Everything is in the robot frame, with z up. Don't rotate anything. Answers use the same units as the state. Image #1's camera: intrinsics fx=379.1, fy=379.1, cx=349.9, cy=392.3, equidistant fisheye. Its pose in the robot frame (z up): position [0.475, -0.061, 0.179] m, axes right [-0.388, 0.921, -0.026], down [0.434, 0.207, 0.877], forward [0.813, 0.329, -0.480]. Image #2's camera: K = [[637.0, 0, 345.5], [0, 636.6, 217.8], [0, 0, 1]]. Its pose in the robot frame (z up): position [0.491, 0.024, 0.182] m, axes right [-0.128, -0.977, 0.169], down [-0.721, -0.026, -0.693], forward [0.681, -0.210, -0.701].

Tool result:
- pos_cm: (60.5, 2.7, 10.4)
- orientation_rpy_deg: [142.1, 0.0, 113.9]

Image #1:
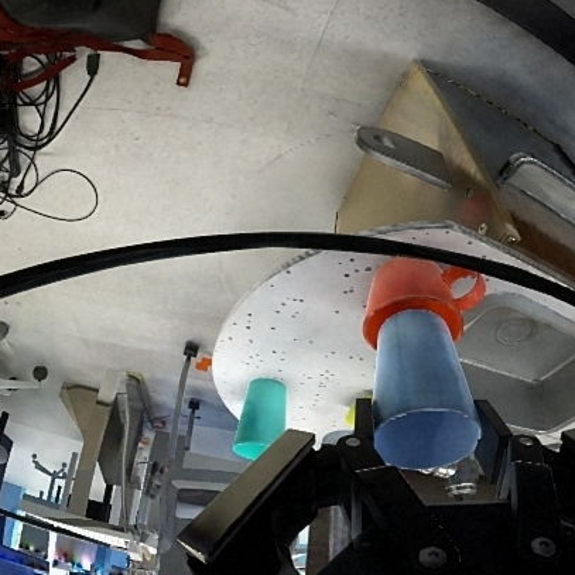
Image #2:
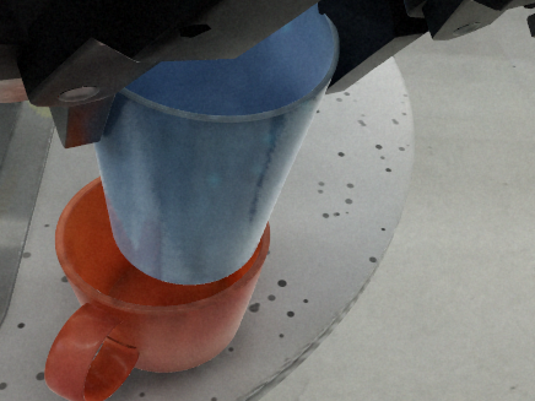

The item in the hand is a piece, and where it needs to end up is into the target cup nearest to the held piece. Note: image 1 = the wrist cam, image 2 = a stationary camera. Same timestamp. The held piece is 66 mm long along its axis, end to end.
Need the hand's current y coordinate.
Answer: 2.7
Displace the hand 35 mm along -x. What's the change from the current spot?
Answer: (-3.5, 0.0, 0.0)
